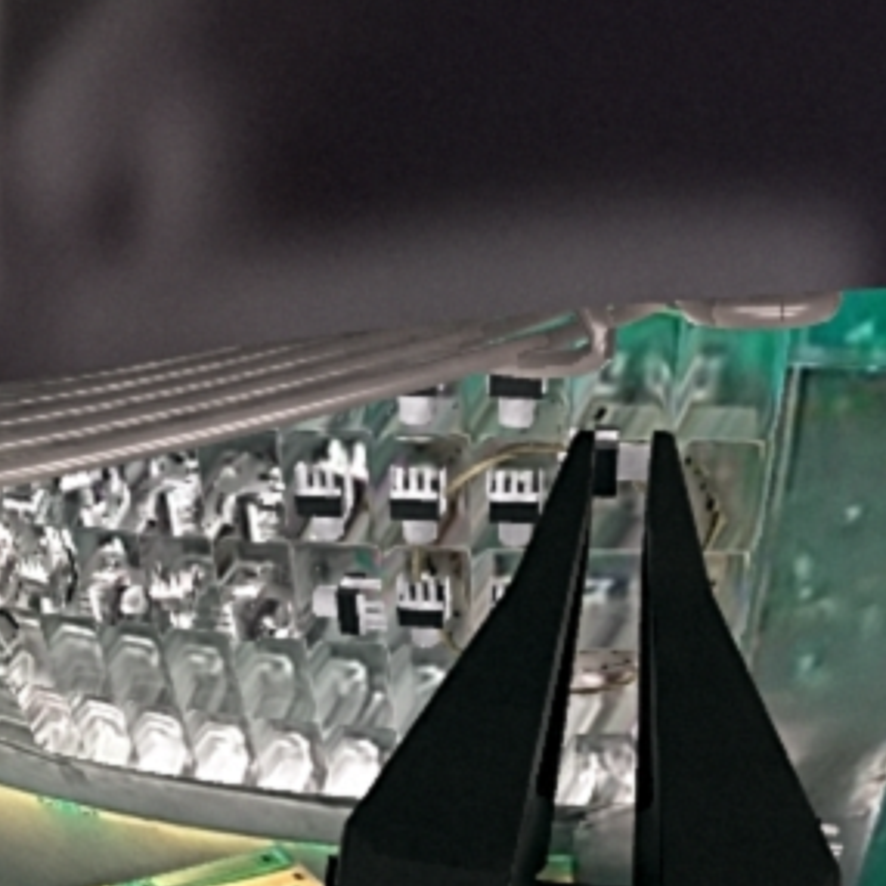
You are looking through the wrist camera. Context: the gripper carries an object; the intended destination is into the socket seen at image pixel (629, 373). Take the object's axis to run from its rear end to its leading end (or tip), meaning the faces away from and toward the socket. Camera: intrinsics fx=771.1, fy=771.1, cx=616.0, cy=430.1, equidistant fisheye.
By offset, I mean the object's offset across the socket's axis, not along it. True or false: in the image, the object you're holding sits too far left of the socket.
True

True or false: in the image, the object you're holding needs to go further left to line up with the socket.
False

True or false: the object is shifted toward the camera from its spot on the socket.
False

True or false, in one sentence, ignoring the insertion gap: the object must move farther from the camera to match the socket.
False, it must not move farther from the camera.

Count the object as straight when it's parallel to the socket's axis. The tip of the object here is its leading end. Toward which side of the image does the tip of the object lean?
Right

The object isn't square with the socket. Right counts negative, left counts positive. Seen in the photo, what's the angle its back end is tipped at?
6°
